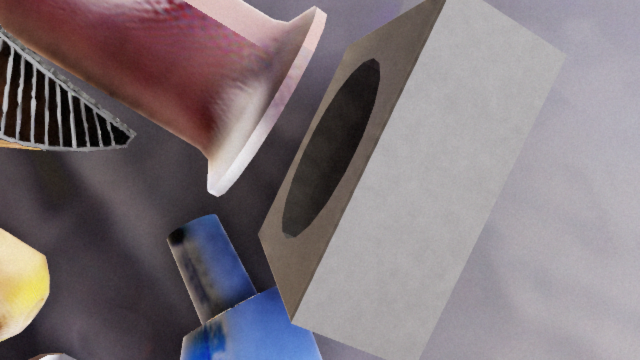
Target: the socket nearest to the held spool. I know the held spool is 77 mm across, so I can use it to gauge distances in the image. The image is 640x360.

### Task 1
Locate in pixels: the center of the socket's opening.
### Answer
(326, 147)

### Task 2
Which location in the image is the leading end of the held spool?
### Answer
(268, 104)

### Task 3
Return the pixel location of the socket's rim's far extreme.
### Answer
(309, 138)

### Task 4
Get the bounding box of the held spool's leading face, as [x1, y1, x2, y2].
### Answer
[216, 13, 325, 196]

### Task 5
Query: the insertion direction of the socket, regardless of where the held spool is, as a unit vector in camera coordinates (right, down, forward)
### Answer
[0.87, 0.42, 0.25]

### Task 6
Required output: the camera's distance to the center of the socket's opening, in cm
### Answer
18.5 cm

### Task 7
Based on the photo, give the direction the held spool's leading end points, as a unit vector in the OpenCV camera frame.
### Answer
[0.83, 0.48, 0.29]

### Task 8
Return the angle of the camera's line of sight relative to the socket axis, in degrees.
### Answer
77°

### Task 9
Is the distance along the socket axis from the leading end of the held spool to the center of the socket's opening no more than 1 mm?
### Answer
No

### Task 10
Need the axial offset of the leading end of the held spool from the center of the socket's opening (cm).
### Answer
2.8 cm

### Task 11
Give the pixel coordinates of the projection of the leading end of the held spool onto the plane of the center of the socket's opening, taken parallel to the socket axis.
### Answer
(334, 138)

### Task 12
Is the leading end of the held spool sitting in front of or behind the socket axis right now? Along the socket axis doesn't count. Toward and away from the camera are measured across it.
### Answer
In front

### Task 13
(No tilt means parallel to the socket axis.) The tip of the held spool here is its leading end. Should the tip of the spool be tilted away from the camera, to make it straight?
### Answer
No

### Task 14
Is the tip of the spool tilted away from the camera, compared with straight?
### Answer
Yes

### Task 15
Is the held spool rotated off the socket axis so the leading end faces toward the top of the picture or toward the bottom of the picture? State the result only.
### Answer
Down

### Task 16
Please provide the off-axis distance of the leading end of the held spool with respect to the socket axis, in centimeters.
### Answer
0.7 cm
